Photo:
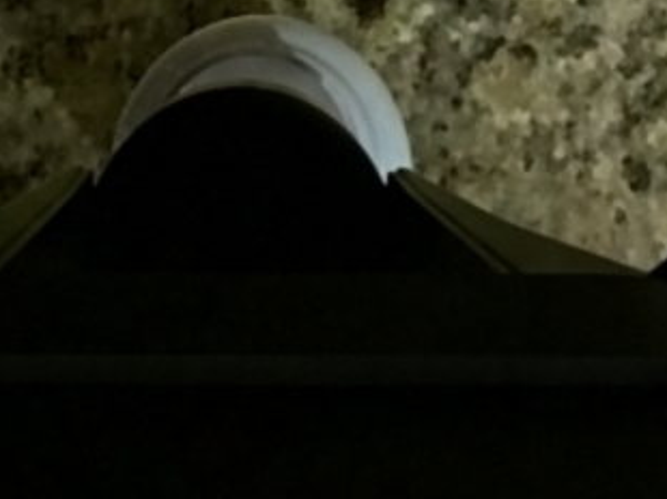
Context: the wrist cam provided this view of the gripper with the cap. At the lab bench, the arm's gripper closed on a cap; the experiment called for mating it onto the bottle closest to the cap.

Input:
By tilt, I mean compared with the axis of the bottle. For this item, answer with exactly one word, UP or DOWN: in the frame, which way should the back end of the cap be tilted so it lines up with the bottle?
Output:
UP

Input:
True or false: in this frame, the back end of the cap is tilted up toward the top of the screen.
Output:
False

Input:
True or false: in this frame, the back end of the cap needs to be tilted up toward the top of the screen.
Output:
True

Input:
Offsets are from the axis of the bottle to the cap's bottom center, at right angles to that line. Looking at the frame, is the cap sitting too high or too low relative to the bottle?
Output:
Too low

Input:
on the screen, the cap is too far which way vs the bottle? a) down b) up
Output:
a

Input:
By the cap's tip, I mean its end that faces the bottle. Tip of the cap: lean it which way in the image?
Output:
Right

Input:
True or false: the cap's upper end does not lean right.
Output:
false

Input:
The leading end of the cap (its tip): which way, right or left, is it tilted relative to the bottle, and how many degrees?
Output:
Left, 3°

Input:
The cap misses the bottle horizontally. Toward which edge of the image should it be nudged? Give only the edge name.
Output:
right

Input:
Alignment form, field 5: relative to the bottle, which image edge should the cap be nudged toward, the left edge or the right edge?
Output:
Right edge
